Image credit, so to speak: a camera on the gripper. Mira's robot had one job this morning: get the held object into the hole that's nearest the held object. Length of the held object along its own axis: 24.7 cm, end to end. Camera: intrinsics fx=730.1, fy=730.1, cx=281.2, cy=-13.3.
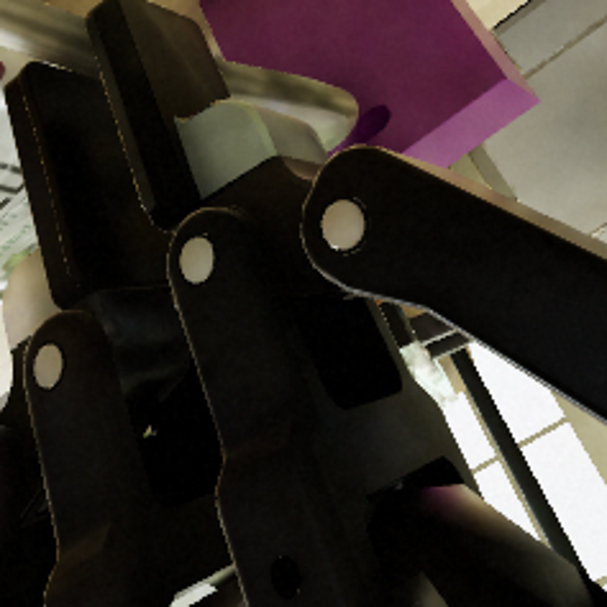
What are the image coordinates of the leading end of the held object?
(336, 138)

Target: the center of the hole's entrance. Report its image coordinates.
(346, 141)

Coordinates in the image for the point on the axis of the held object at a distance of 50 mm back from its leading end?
(199, 89)

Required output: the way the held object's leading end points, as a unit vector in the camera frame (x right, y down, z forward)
[0.58, 0.34, 0.74]

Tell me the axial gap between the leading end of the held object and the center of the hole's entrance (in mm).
1 mm

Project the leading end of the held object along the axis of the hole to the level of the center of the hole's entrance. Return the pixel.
(339, 139)

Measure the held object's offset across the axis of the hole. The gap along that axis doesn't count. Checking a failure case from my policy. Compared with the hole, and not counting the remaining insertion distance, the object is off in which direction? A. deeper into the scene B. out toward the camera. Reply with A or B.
A

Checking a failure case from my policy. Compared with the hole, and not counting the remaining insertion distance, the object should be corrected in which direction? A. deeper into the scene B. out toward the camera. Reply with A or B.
B

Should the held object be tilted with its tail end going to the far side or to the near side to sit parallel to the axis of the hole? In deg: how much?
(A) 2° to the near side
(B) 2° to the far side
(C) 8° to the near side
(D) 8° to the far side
A

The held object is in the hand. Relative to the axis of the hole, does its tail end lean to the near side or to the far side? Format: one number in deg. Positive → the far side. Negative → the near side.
2

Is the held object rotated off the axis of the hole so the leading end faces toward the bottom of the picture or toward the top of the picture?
Down
